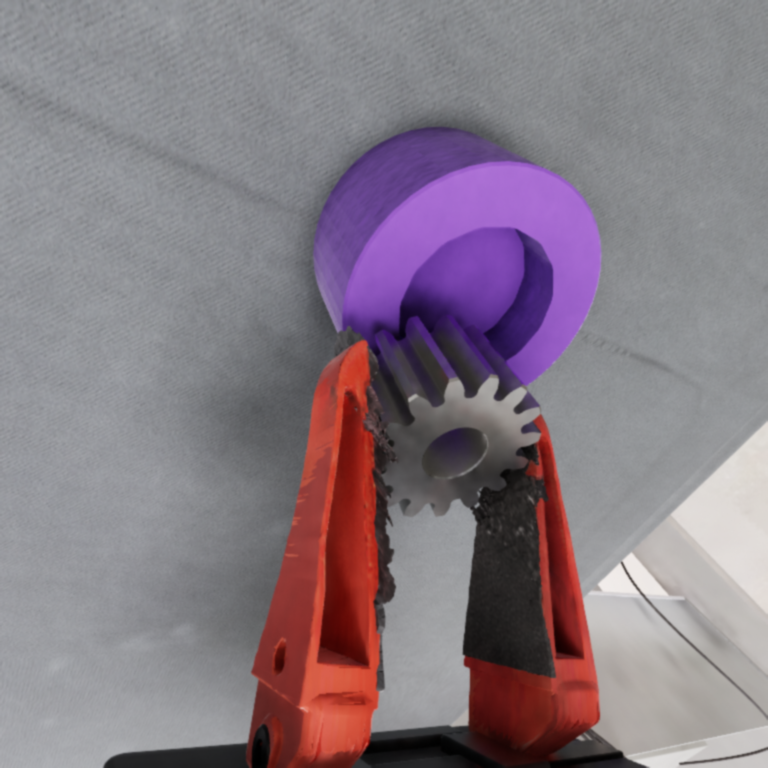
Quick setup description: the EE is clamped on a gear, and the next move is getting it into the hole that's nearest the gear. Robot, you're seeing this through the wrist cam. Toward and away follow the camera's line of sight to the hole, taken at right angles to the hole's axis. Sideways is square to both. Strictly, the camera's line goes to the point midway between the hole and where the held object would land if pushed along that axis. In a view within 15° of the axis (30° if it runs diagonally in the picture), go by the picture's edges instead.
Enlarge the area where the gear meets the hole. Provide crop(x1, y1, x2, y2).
crop(220, 90, 660, 530)
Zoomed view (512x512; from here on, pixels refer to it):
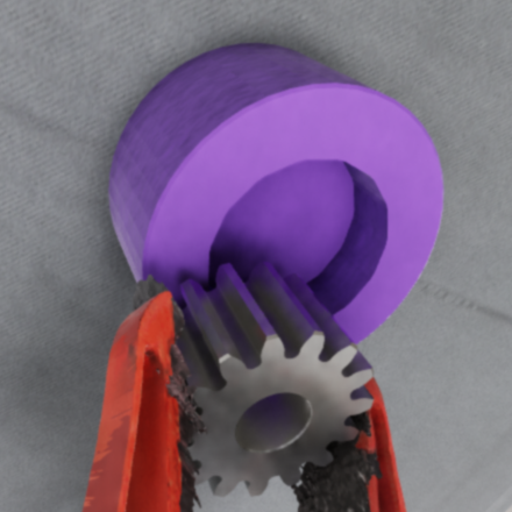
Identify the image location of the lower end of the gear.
[230, 344]
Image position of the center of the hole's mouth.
[300, 254]
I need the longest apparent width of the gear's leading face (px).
192 px
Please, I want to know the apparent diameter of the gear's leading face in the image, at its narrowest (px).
142 px
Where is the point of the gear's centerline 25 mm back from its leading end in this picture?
[272, 421]
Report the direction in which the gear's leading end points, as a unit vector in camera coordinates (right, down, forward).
[-0.27, -0.59, 0.76]
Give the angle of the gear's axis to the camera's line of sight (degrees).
42°
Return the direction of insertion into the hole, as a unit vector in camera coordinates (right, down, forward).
[-0.28, -0.58, 0.76]
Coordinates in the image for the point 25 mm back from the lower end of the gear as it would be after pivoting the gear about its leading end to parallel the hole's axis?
[274, 420]
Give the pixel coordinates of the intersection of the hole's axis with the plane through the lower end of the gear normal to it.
[313, 268]
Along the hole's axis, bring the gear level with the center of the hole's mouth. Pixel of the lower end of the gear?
[221, 328]
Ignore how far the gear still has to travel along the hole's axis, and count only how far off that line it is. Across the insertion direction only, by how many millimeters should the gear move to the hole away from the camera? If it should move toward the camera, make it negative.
-3.8 mm
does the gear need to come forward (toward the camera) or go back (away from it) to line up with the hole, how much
forward, 3.8 mm
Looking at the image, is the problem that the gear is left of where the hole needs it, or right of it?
It's left of it.
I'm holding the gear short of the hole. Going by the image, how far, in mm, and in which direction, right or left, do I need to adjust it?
23.9 mm, right
